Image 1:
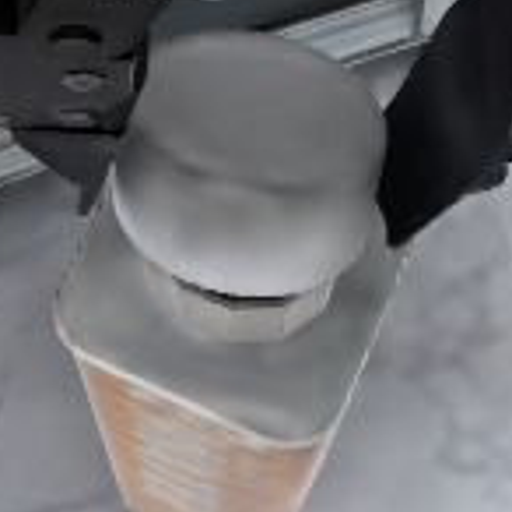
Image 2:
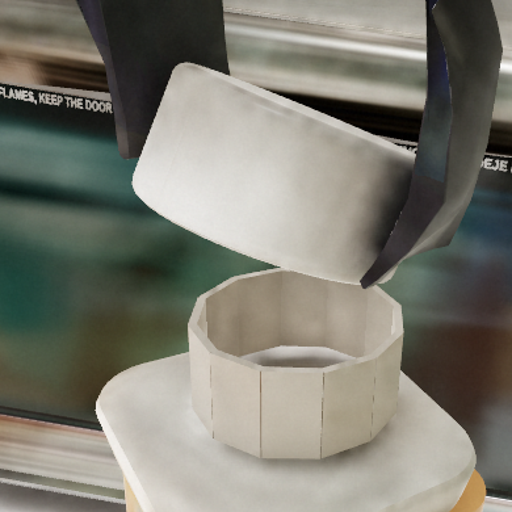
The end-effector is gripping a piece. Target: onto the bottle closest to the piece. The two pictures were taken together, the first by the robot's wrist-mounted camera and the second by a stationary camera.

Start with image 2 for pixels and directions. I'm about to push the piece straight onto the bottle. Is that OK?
Not yet. Tilt the piece's top 19° to the left and 13° toward the viewer, pivoting on its bottom. Shift the piece 5.4 mm to the right and 3.9 mm away from the viewer. Then slide it straight on.
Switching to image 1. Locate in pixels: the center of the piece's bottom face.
(240, 205)
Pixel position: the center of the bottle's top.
(247, 214)
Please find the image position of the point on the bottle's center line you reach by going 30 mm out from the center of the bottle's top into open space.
(252, 132)
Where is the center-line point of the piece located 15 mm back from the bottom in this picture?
(252, 133)
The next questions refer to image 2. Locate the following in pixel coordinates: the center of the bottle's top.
(299, 315)
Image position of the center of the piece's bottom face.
(266, 234)
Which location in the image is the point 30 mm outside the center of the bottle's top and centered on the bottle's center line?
(302, 150)
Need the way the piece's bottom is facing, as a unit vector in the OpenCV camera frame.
[-0.38, 0.91, 0.16]
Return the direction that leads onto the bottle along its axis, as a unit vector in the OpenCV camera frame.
[-0.11, 0.88, 0.45]
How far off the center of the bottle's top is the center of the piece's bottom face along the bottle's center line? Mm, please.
17.1 mm
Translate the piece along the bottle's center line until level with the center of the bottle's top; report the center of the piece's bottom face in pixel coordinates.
(267, 326)
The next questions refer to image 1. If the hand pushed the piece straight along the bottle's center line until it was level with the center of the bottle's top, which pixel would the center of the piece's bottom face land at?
(238, 247)
